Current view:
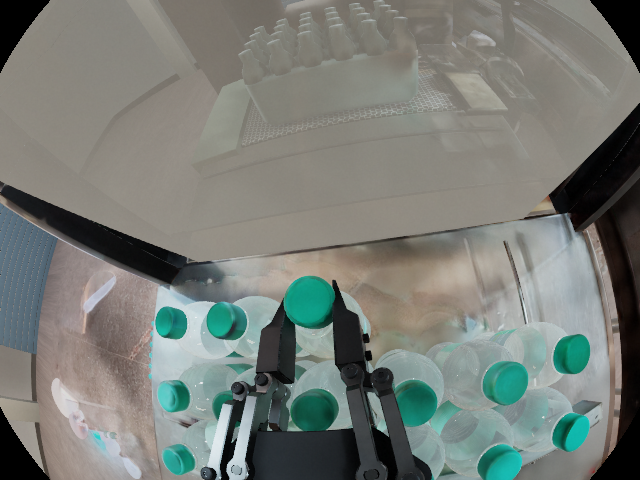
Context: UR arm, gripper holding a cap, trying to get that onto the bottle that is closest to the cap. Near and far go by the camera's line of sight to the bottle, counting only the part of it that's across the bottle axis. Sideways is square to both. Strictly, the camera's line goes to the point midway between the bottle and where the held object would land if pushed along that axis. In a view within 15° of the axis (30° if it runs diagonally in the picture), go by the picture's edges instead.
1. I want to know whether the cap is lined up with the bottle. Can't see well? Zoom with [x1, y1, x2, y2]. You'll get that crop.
[280, 240, 380, 340]
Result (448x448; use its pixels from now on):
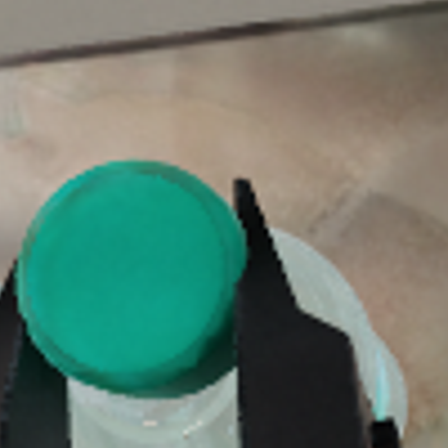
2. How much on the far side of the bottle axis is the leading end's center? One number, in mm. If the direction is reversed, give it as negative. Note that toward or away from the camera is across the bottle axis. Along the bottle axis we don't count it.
-7
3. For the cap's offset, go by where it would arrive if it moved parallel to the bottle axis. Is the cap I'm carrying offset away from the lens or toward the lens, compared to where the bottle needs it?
It's offset toward the lens.
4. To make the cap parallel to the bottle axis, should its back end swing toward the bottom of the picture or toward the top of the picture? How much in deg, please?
0.8 degrees up
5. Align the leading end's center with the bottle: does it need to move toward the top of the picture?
No
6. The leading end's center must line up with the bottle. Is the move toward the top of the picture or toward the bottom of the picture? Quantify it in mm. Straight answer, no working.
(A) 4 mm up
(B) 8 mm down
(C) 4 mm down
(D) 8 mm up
B
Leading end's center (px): [159, 291]
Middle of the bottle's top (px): [124, 337]
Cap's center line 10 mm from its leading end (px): [140, 280]
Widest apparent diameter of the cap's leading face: 218 px
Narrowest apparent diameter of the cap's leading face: 208 px
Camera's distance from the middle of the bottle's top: 17.4 cm
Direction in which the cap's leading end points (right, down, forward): [0.24, 0.39, 0.89]
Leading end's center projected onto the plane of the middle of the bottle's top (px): [185, 307]
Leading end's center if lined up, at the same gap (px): [93, 323]
